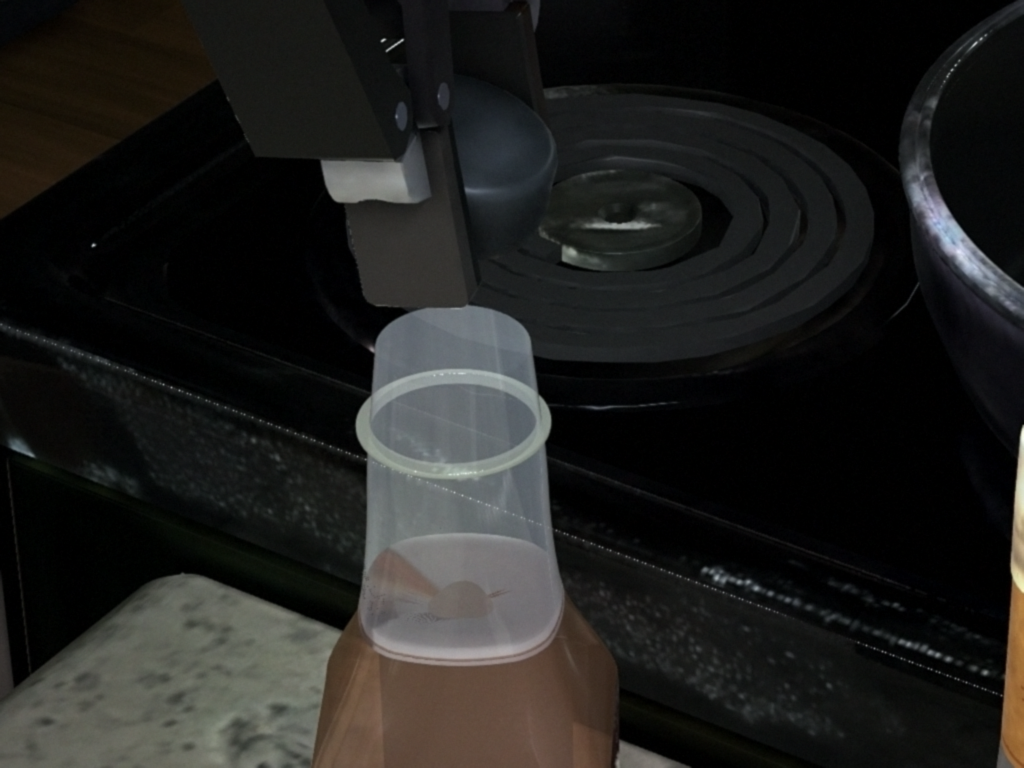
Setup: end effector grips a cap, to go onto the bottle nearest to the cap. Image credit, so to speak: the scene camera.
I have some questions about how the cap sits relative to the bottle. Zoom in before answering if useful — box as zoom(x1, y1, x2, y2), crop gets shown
zoom(260, 100, 680, 520)
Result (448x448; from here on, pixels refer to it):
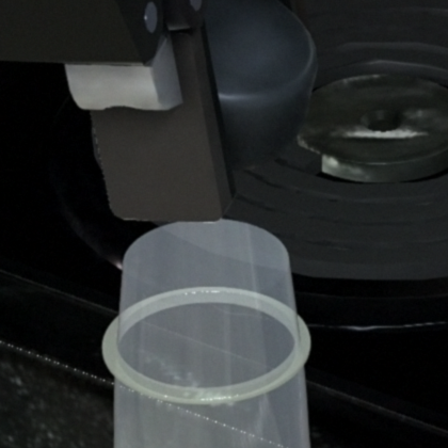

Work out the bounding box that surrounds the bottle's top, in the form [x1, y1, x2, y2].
[122, 215, 289, 304]

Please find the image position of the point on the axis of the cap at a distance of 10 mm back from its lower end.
(206, 58)

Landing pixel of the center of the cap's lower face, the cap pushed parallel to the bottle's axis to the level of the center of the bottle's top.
(199, 267)

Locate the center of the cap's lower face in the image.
(193, 101)

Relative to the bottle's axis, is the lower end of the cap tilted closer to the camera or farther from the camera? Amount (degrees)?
8 degrees farther

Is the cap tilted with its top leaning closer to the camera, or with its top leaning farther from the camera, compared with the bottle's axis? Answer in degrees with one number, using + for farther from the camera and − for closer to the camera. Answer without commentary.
-8

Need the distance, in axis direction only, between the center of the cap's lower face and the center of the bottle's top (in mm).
35.0

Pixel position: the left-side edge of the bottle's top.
(121, 262)

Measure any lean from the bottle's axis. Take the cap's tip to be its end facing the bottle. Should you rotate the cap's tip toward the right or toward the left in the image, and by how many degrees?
Toward the right, 16°

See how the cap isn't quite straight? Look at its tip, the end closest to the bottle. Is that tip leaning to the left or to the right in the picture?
Left

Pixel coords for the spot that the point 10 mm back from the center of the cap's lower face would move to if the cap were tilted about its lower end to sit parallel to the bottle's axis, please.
(191, 52)

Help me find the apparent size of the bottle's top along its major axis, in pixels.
167

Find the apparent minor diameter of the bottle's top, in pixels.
88

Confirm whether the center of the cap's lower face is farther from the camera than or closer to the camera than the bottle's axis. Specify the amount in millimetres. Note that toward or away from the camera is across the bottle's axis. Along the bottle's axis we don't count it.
2.6 mm closer

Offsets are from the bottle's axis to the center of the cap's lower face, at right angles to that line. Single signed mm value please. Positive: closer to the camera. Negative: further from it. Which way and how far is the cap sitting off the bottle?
2.6

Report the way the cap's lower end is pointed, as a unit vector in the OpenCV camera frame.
[-0.25, 0.74, 0.62]

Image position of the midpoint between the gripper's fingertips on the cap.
(220, 149)

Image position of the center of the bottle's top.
(205, 259)

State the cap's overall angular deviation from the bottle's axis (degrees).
17
